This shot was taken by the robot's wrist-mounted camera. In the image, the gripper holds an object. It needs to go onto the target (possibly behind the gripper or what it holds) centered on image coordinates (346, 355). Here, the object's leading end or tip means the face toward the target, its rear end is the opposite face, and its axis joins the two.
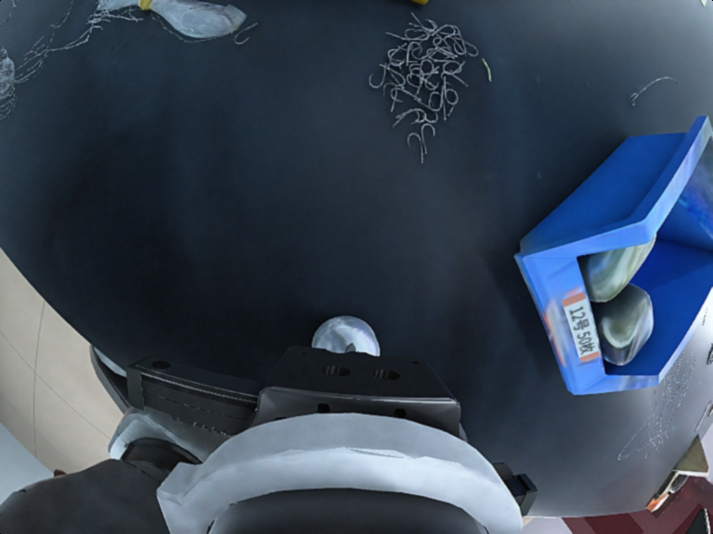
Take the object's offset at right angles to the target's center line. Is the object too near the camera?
Yes
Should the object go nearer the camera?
No
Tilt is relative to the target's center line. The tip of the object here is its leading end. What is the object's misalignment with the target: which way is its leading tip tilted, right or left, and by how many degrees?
Right, 7 degrees
